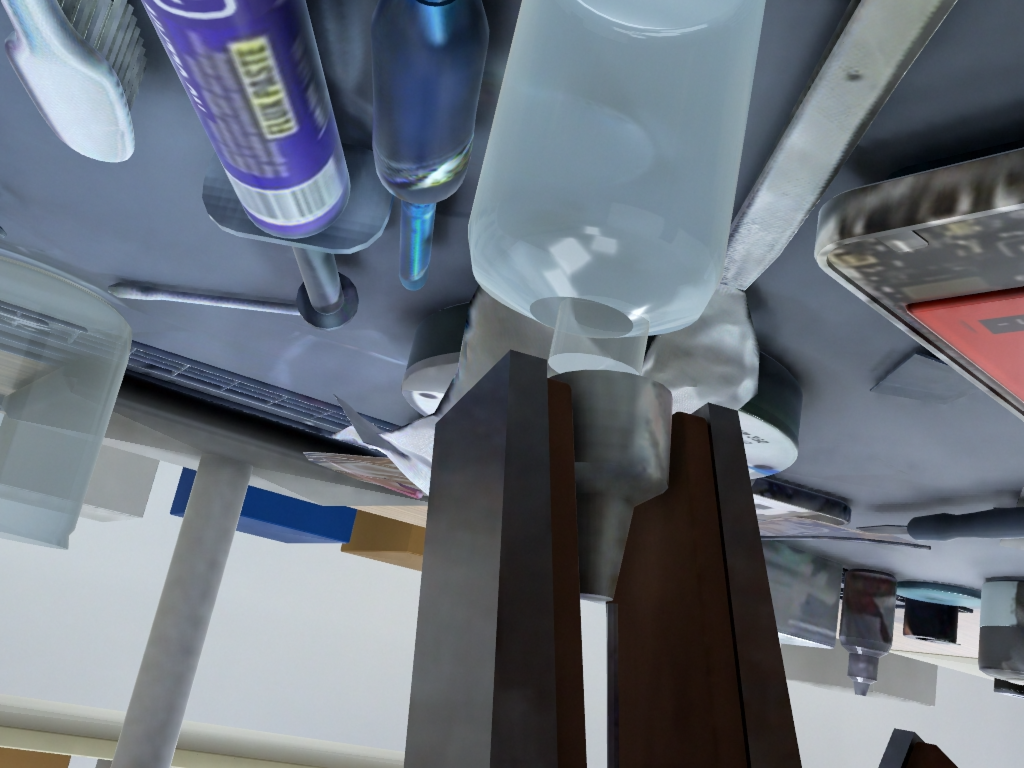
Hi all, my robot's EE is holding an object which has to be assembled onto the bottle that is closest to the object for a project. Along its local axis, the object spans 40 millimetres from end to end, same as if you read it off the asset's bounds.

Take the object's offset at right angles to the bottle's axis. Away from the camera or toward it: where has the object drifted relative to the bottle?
Toward it
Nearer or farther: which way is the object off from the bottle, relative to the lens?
Nearer
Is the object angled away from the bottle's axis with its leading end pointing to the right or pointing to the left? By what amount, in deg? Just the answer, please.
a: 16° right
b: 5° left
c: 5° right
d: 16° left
b
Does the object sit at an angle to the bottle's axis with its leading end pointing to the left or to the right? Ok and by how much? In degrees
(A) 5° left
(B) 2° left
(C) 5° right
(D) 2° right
A
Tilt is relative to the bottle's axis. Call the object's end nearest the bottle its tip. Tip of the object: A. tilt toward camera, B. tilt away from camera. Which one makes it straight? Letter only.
A
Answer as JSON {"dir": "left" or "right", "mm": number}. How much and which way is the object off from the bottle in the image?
{"dir": "right", "mm": 1.6}
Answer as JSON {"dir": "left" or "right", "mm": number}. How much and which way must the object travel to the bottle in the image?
{"dir": "left", "mm": 1.6}
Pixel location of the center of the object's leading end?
(606, 394)
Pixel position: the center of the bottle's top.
(594, 370)
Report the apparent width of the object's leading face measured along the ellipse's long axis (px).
131 px
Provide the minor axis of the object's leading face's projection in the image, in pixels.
45 px
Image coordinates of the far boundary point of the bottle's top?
(592, 384)
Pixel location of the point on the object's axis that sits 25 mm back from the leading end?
(585, 656)
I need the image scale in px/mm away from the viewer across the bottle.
2.9
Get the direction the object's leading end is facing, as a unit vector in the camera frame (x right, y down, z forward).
[0.11, -0.93, 0.35]
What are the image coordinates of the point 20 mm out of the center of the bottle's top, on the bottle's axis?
(559, 563)
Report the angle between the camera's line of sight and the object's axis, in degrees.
70°
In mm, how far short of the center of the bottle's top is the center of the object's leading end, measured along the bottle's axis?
3.4 mm
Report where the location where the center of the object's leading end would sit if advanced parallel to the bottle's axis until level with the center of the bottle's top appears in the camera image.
(611, 361)
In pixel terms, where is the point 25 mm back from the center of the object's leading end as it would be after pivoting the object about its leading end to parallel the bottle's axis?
(561, 653)
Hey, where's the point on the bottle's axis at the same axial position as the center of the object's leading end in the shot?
(588, 402)
